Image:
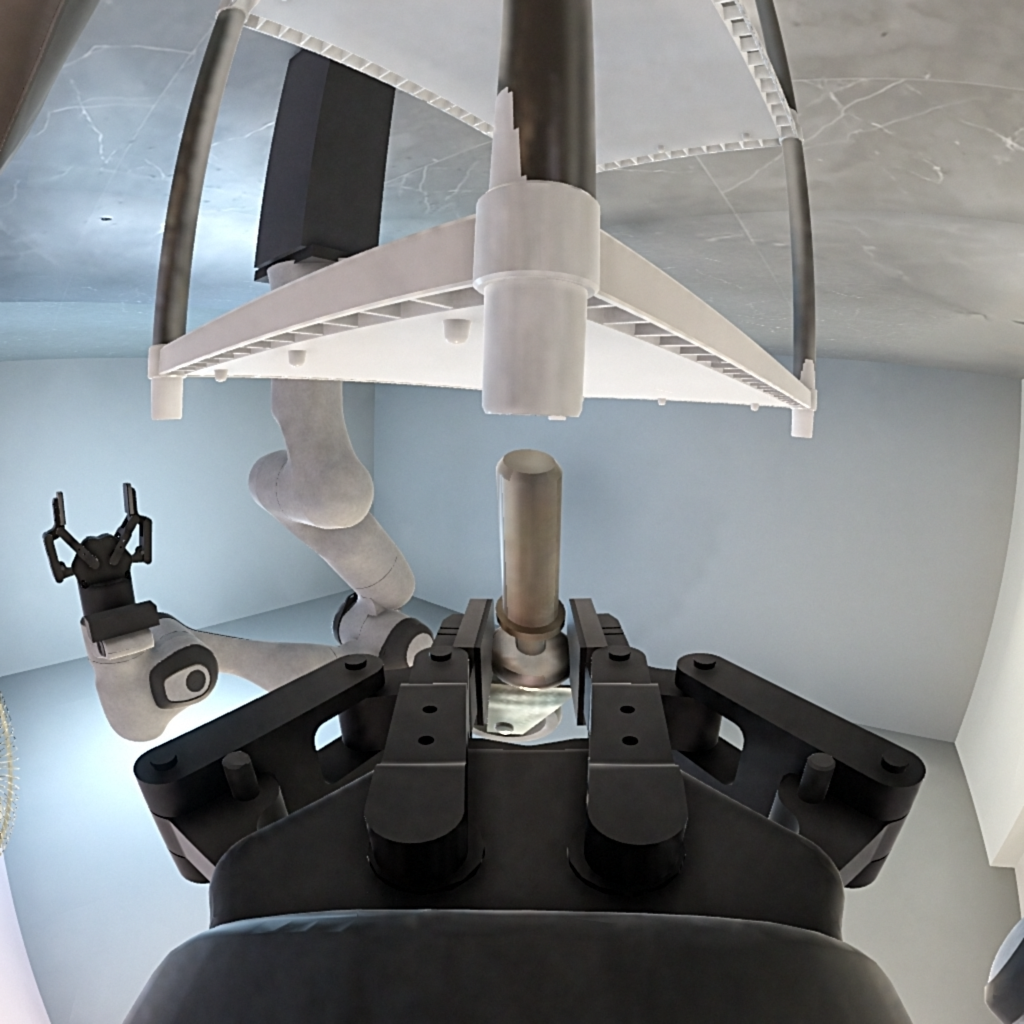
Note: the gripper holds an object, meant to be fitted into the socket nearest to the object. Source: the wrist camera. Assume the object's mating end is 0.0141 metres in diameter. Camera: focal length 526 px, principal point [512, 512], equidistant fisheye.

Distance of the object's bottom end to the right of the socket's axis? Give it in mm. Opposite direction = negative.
-0.2
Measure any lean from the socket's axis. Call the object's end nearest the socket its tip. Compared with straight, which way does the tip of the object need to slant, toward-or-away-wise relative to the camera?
Away from the camera
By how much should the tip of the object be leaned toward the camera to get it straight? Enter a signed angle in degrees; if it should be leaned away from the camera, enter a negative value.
-29°
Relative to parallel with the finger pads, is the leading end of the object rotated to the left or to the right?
Right
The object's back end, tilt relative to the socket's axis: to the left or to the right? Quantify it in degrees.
0°
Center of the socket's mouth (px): [531, 414]
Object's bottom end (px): [529, 460]
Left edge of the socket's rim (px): [493, 413]
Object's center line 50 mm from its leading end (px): [524, 617]
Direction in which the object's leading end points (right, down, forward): [0.00, -0.77, -0.63]
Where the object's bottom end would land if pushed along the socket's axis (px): [530, 414]
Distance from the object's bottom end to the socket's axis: 0.5 mm
